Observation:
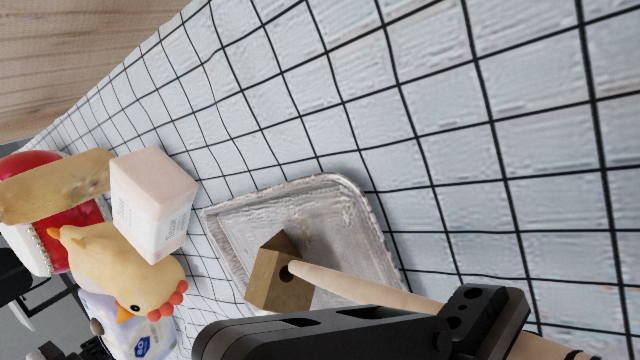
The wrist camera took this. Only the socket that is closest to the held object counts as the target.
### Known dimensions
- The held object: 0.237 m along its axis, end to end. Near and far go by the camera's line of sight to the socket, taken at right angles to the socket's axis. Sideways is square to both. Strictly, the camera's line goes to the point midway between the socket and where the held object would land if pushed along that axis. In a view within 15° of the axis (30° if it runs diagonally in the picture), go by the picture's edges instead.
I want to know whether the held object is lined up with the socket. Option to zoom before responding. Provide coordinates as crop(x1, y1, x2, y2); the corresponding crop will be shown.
crop(260, 220, 360, 320)
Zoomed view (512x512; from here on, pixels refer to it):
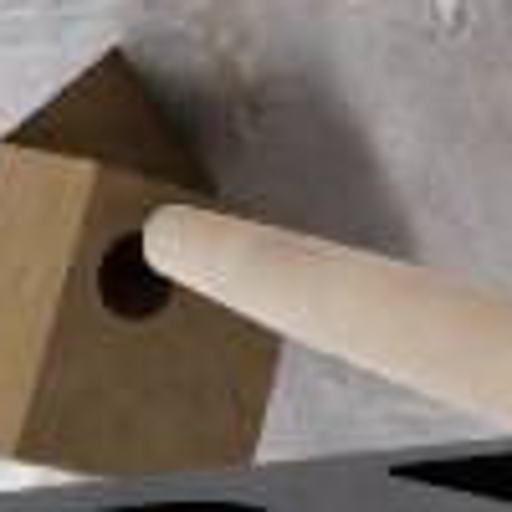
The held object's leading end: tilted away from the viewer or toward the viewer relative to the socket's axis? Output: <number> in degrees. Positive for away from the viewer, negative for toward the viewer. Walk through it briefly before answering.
If it were straight, the held object would be seen about 30° from end-on
It's seen about 23° from end-on
Its tail end leans 30 - 23 = 7° toward the viewer, so its leading end points away from the viewer
Answer: 7
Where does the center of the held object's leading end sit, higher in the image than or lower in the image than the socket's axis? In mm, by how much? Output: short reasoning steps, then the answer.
Leading end at (173, 238), socket at (138, 275)
Gap along the axis ≈ 14.0 mm
Pushed straight in, it lands at (134, 228)
Its miss has a component of 43.7 px toward the top of the picture
Scale that way ≈ 5.96 px/mm
Offset = 43.7 / 5.96 = 7.3 mm
Answer: higher, 7.3 mm
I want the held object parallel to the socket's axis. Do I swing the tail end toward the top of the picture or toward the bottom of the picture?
up
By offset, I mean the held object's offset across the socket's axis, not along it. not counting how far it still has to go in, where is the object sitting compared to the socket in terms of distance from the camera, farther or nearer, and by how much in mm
nearer, 3.2 mm
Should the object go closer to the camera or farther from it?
Farther
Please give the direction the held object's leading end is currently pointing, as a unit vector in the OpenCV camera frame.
[-0.44, 0.09, 0.89]
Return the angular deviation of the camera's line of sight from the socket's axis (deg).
29°
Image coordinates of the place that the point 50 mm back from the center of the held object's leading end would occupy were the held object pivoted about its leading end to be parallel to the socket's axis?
(340, 283)
